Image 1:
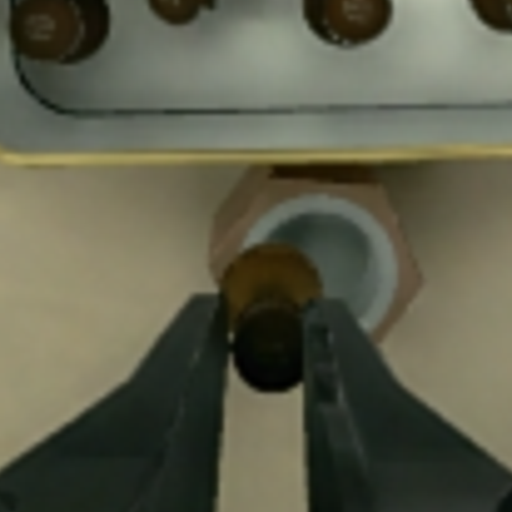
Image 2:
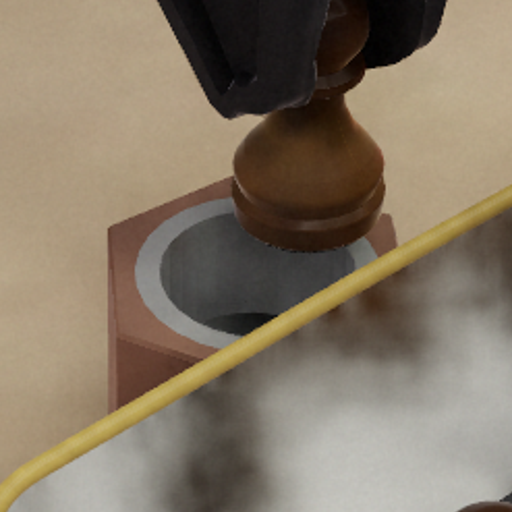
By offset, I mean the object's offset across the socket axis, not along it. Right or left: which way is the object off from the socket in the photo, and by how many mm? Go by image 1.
Left, 7.5 mm
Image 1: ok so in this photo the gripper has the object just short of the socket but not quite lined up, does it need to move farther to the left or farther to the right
farther to the right
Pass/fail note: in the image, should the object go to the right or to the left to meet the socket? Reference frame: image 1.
To the right
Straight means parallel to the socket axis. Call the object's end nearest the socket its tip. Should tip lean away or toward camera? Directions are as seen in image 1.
away
